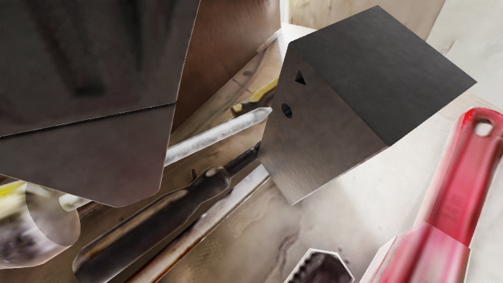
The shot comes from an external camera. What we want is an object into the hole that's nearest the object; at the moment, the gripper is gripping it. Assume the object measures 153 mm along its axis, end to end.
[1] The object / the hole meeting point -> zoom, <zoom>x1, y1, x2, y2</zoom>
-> <zoom>200, 30, 320, 150</zoom>
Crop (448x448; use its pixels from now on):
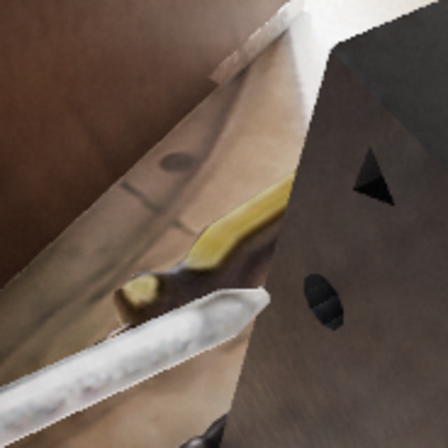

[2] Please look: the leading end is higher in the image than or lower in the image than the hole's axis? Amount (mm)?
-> 3.1 mm higher

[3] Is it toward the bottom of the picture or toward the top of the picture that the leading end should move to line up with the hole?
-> down

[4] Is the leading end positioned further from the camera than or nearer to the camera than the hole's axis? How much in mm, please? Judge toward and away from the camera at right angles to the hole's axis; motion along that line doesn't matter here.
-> 3.3 mm nearer

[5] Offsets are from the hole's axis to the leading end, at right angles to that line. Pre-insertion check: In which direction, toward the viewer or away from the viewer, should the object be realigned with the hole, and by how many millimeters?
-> Away from the viewer, 3.3 mm

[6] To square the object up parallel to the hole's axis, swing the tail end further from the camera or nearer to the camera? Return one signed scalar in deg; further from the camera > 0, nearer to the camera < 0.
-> 3

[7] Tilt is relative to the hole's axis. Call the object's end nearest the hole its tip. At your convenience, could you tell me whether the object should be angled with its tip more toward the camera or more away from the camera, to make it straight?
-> Toward

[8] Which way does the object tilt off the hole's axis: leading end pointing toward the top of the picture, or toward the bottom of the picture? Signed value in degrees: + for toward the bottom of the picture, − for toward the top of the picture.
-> 3

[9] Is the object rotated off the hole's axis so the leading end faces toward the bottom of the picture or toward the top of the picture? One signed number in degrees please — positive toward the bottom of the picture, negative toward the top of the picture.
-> 3

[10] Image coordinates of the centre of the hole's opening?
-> [323, 301]

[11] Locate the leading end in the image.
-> [264, 296]

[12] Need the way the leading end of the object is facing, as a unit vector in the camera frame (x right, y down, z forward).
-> [0.84, -0.41, 0.35]

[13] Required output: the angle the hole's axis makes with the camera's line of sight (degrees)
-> 61

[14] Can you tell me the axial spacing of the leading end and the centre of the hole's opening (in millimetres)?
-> 7.2

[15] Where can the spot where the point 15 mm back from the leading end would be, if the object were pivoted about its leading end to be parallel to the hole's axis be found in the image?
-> [130, 367]

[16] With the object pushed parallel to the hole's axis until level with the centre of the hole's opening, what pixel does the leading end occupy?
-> [323, 265]

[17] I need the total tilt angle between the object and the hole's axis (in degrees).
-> 5
